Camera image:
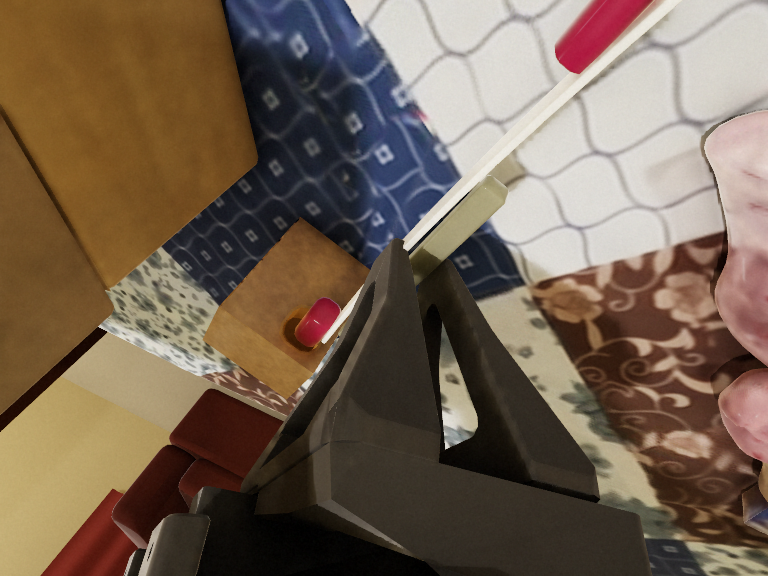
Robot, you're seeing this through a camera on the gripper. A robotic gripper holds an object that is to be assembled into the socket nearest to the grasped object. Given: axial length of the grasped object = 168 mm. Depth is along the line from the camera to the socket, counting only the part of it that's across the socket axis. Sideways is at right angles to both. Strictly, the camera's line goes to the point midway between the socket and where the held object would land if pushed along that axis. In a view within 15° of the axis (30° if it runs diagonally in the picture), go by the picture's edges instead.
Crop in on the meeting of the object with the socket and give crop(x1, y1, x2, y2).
crop(230, 260, 360, 390)
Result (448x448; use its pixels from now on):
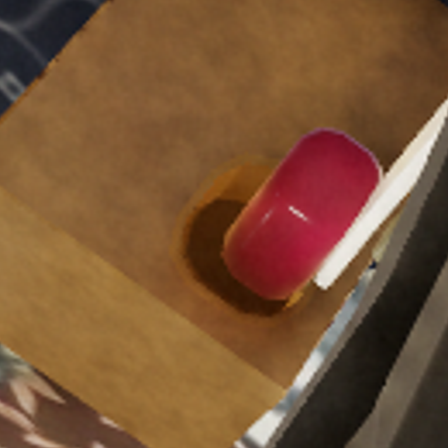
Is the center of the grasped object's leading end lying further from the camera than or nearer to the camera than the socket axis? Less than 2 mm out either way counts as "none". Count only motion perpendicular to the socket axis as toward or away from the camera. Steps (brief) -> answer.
Leading end at (271, 249), socket at (257, 238)
Gap along the axis ≈ 0.5 mm
Pushed straight in, it lands at (269, 251)
Its miss has a component of 2.1 px nearer to the camera
Scale that way ≈ 7.1 px/mm
Offset = 2.1 / 7.1 = 0.3 mm
Answer: none
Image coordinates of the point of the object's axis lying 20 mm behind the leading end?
(334, 179)
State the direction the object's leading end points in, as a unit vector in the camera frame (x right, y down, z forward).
[-0.47, 0.46, 0.75]
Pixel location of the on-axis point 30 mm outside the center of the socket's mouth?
(352, 128)
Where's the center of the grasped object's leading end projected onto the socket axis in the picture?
(259, 236)
